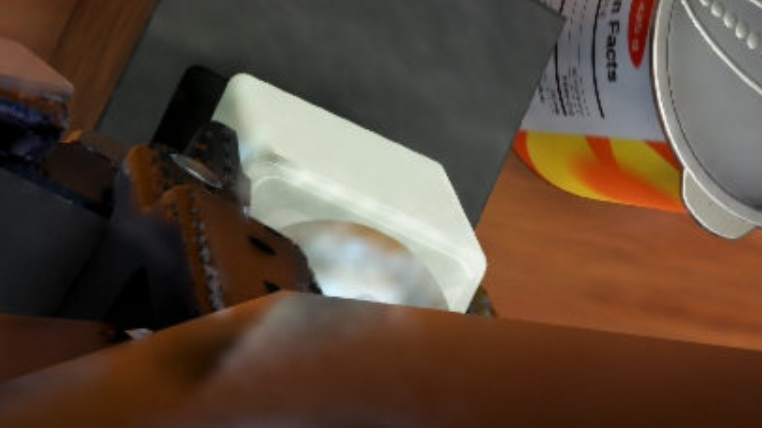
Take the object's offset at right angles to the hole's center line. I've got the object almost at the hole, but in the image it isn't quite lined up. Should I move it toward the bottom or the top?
bottom
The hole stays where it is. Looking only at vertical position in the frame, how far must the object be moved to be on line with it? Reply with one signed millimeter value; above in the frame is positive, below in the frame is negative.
-2.0 mm
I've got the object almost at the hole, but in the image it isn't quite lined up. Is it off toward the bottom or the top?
top
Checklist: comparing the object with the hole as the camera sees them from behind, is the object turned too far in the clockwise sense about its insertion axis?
No
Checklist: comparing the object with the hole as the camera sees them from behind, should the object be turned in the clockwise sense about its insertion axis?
Yes
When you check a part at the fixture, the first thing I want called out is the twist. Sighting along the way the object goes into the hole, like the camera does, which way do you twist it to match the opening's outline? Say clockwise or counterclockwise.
clockwise
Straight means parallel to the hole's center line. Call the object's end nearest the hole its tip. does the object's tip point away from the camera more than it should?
yes
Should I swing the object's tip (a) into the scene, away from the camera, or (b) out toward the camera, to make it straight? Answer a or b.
b
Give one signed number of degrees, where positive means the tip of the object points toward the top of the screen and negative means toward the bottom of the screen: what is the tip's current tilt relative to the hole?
10
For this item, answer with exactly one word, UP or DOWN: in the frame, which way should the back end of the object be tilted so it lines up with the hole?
UP
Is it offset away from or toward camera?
Away
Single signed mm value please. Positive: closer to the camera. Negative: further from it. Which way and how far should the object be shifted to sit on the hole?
4.1
